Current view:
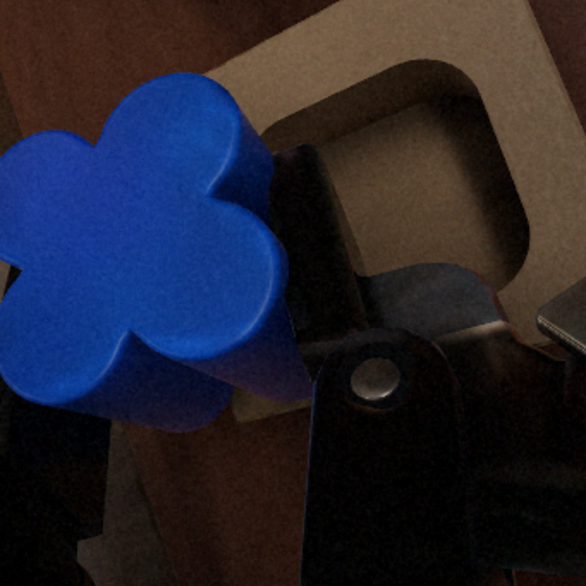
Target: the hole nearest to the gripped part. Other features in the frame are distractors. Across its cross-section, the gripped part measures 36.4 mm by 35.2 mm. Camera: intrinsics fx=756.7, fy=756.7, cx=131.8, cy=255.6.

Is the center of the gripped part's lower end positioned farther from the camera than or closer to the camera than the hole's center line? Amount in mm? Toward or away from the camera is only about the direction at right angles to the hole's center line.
Farther, 20.0 mm
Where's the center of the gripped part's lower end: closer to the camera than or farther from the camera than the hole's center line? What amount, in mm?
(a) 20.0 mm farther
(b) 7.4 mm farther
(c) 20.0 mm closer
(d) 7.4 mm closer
a
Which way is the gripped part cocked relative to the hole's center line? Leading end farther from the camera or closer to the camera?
Farther
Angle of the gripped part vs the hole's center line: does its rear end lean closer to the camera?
Yes
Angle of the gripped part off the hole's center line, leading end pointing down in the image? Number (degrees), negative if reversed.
14
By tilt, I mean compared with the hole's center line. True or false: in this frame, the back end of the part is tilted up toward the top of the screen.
True
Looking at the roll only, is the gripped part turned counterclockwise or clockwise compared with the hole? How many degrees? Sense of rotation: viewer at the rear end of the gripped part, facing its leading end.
Counterclockwise, 1 deg
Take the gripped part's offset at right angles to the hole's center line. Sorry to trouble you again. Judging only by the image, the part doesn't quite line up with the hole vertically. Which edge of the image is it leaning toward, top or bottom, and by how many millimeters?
Bottom, 19.0 mm
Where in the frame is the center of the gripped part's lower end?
[221, 308]
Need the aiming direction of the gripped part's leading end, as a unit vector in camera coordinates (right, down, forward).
[0.43, 0.28, 0.86]
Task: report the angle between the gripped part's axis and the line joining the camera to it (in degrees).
23 deg
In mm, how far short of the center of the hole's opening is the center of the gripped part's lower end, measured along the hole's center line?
6.8 mm
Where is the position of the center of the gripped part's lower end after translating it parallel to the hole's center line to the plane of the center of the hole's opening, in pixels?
[239, 308]
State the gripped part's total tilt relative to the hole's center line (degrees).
15 deg
